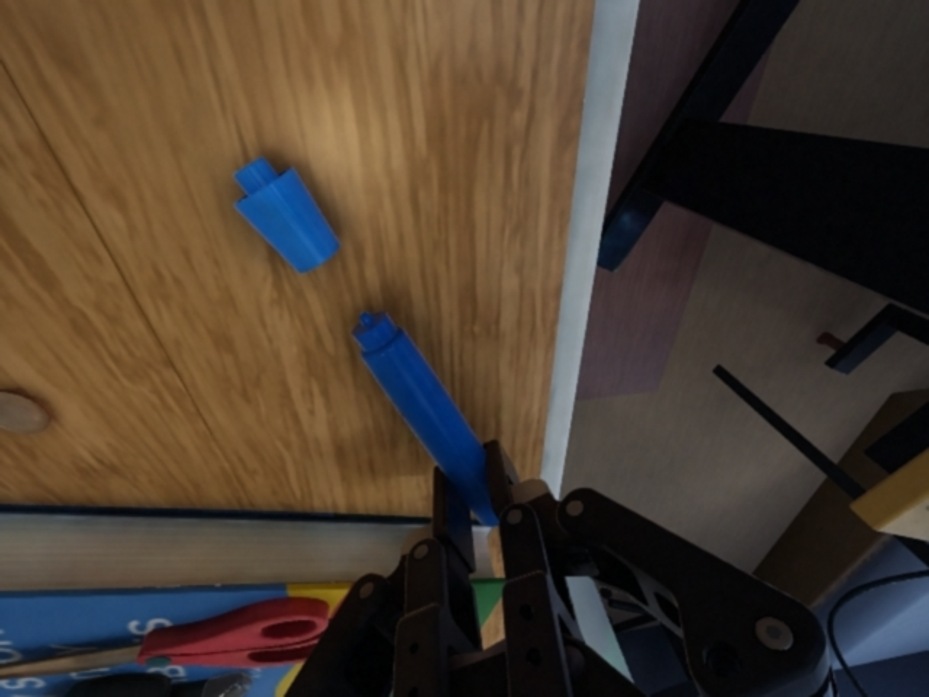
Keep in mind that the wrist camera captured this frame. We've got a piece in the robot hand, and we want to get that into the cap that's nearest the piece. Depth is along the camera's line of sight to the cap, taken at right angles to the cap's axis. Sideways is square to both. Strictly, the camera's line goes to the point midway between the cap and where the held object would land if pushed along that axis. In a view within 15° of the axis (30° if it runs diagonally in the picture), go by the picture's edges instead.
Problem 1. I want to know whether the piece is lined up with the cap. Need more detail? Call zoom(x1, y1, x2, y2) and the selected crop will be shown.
zoom(260, 210, 480, 430)
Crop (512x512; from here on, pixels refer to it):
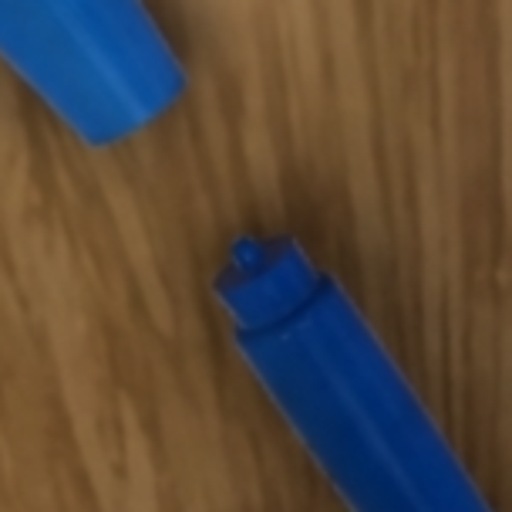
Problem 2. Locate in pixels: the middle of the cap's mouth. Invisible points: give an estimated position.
(138, 111)
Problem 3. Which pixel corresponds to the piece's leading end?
(237, 239)
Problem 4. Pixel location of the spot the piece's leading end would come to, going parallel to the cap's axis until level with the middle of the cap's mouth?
(142, 116)
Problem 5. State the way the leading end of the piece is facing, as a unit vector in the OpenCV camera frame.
[-0.44, -0.77, -0.47]
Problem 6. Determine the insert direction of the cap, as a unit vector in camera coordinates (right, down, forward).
[-0.44, -0.70, -0.55]
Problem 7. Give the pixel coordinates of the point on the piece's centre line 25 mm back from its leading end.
(334, 381)
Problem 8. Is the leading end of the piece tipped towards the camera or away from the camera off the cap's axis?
Away
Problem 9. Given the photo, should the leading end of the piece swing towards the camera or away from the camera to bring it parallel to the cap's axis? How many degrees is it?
5° towards
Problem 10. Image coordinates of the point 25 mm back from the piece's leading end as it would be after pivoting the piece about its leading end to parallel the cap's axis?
(338, 369)
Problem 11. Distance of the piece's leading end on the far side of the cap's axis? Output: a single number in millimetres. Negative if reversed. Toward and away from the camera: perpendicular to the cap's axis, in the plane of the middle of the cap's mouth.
-3.6
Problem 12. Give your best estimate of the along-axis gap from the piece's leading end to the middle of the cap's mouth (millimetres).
19.3
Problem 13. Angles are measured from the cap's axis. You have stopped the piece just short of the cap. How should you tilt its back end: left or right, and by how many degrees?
Right, 3°
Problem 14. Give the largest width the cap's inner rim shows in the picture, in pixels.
107
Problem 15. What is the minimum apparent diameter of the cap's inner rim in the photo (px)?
24
